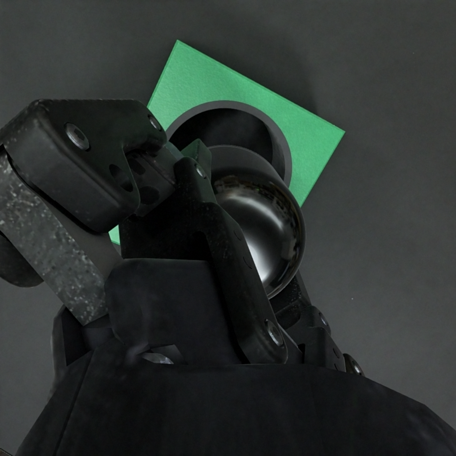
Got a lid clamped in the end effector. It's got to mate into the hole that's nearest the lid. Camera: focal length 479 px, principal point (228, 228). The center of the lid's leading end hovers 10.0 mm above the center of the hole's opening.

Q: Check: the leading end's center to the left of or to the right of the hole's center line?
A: Left

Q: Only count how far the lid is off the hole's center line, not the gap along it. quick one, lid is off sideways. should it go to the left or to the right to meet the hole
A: to the right

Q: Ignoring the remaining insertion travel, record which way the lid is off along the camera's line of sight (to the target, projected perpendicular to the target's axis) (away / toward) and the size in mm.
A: Away, 12.1 mm

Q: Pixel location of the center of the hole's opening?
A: (223, 171)

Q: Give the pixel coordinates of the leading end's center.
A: (223, 207)

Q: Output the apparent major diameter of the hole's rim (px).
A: 125 px

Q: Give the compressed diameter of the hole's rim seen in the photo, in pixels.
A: 120 px

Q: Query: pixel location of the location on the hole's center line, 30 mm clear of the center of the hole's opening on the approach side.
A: (230, 192)

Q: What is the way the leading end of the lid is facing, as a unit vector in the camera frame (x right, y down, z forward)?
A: [-0.10, -0.37, 0.93]

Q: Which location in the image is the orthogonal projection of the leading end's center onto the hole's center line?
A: (225, 177)

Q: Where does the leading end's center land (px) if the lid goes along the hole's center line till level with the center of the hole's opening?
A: (221, 199)
